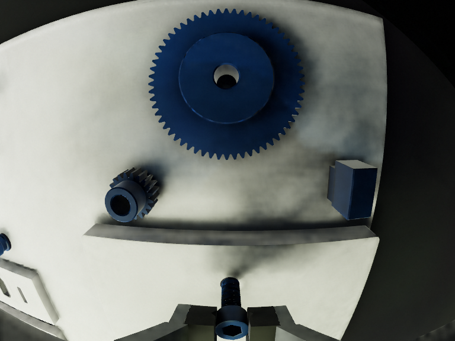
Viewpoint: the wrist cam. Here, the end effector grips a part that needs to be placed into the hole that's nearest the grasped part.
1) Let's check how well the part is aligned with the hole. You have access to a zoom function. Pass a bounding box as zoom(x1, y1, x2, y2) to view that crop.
zoom(180, 230, 280, 330)
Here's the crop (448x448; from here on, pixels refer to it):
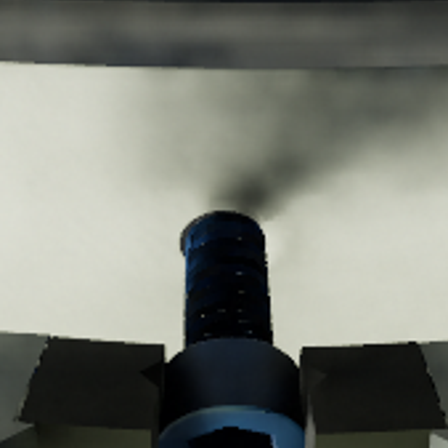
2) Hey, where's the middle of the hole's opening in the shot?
[223, 243]
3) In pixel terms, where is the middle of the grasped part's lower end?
[225, 239]
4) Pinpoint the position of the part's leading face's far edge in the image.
[225, 268]
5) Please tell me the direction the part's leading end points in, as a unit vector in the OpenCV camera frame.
[-0.01, -0.23, 0.97]
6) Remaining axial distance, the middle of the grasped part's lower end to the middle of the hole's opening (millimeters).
4.3 mm
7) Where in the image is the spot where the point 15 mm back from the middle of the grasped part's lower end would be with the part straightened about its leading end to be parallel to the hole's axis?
[226, 343]
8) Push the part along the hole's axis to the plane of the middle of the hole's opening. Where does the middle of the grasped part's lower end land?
[224, 213]
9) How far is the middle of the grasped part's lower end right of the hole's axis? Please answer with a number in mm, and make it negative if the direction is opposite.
0.2
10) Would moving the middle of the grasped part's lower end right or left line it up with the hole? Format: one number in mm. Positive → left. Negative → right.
0.2
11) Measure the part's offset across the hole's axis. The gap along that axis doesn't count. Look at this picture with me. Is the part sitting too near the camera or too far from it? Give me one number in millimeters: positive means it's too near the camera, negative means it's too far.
+4.3 mm
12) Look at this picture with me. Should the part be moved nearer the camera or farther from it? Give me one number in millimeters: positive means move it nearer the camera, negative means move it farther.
-4.3 mm
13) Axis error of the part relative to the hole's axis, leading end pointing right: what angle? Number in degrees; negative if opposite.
-1
